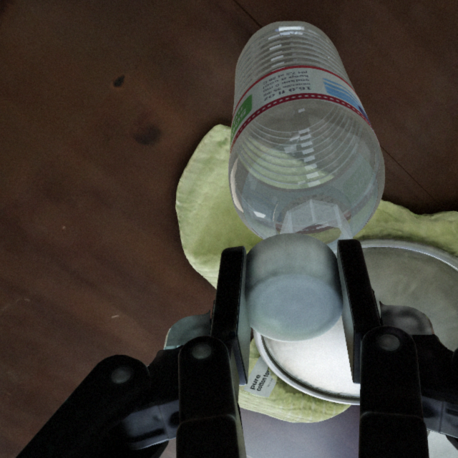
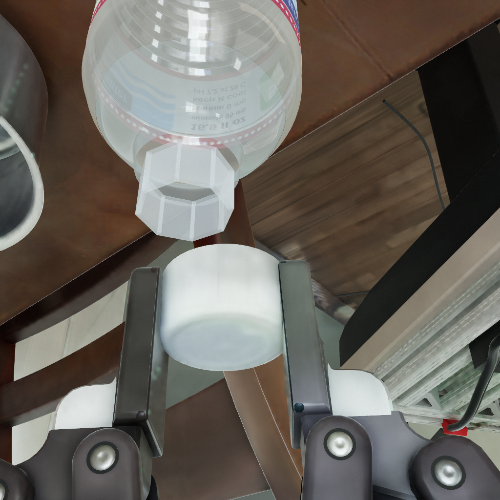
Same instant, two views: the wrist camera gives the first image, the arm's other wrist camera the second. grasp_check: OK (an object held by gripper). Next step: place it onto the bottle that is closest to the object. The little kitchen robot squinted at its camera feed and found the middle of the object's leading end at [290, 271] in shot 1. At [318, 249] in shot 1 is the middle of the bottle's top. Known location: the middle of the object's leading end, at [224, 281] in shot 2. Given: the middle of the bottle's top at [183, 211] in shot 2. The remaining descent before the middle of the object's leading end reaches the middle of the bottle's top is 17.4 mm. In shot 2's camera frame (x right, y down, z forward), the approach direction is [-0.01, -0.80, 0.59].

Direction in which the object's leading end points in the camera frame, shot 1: [0.06, -0.58, 0.81]
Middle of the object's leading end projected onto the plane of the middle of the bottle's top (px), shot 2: [226, 224]
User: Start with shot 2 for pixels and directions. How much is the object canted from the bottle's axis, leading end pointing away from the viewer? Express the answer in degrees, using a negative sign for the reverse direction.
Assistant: +1
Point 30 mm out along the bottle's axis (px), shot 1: [328, 310]
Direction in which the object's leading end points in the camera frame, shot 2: [-0.03, -0.79, 0.61]
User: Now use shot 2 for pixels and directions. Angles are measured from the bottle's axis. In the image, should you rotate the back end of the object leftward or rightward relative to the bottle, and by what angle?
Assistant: Leftward, 2°
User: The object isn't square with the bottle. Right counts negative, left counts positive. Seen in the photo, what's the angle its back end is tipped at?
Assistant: -2°
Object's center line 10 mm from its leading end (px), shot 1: [291, 293]
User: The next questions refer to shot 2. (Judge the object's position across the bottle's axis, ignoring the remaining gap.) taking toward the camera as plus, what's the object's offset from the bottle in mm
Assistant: -4.3 mm
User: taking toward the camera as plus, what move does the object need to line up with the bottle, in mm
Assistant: +4.3 mm
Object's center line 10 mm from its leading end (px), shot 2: [225, 317]
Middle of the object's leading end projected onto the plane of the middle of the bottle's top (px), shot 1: [287, 238]
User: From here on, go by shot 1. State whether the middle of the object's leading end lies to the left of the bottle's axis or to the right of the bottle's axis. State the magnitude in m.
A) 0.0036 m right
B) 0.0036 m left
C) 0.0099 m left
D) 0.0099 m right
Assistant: C
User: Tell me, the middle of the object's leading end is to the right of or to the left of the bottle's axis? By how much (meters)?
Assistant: 0.0099 m left
